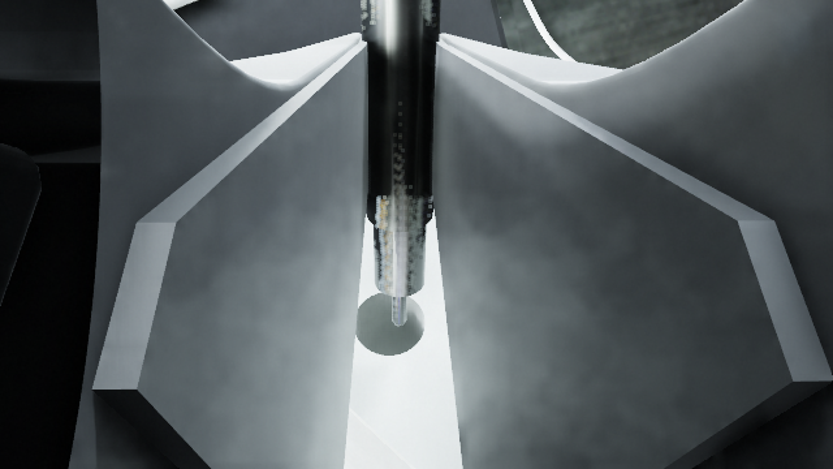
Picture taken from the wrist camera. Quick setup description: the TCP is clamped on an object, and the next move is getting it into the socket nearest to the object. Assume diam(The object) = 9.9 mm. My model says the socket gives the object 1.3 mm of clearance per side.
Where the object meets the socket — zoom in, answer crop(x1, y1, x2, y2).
crop(250, 140, 550, 440)
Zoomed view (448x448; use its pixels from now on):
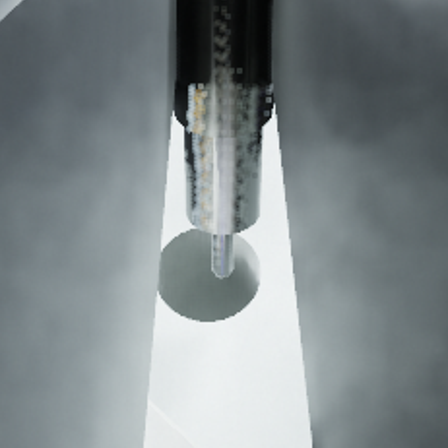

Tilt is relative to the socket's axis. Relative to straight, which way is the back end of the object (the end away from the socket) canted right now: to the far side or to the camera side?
Far side

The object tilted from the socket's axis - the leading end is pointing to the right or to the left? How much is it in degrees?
Left, 1°

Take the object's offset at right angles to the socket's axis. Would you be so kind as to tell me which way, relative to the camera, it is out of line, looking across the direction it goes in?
Toward the camera

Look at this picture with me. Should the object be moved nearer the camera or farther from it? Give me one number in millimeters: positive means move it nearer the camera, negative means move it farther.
-3.3 mm
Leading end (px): (222,274)
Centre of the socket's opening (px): (207,272)
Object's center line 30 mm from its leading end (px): (224,39)
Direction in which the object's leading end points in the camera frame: [-0.02, 0.81, 0.59]
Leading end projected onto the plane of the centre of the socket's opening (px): (222,298)
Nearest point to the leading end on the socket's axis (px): (207,248)
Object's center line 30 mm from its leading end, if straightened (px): (221,116)
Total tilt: 20°
